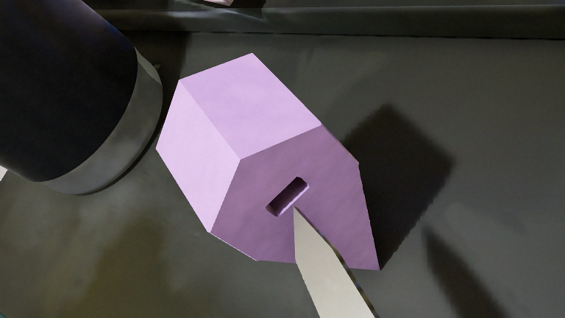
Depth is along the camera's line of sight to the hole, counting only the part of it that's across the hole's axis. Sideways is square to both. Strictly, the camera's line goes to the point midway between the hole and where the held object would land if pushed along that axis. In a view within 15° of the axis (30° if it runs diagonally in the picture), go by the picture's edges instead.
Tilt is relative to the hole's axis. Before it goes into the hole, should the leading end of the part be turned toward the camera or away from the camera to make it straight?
away
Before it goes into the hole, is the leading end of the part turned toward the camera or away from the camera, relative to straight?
toward
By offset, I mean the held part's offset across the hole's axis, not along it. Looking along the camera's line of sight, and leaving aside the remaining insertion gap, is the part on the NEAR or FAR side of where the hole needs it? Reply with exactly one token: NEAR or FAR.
NEAR
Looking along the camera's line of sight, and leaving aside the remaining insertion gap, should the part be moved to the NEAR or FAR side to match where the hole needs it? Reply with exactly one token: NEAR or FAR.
FAR
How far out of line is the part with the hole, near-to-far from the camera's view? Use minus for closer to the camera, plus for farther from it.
-3 mm
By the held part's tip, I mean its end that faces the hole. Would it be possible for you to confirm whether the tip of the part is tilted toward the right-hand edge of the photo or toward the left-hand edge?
It is tilted toward the right-hand edge.
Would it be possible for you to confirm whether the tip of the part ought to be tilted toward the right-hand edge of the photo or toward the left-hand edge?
It ought to be tilted toward the left-hand edge.
